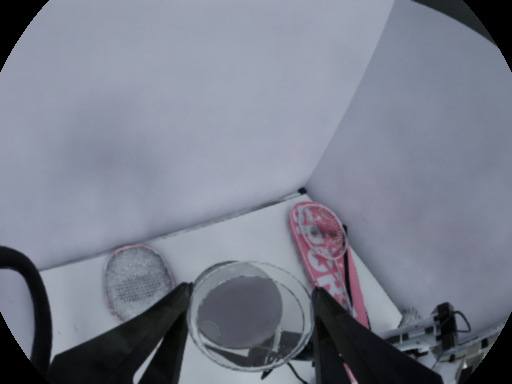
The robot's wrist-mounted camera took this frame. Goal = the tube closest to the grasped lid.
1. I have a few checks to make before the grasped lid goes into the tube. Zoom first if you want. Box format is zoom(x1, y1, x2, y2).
zoom(110, 164, 330, 384)
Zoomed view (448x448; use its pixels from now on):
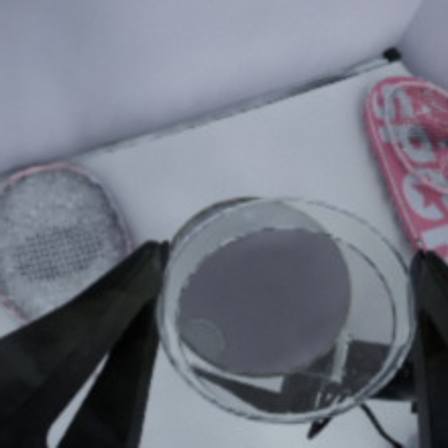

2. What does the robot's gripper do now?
Swing the grasped lid's tail end 14 degrees right and 12 degrees down in the image, pivoting on its leading end. Shift the grasped lid 3.8 mm left and 13.3 mm up in the image. Then slide it straight in.

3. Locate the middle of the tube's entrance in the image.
(260, 283)

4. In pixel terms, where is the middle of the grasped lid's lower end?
(285, 314)

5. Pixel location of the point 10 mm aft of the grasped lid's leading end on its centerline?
(286, 301)

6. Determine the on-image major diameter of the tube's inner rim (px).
186 px

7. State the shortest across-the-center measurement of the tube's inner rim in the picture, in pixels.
171 px

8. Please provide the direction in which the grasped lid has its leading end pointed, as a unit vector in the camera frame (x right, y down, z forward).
[-0.03, 0.85, 0.53]

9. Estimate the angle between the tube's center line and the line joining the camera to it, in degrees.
16 degrees

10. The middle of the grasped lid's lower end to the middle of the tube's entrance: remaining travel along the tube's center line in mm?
19.5 mm

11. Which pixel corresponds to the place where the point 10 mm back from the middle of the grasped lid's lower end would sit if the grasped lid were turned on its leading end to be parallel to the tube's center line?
(295, 309)

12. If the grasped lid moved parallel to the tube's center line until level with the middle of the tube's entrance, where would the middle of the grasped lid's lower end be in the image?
(270, 322)
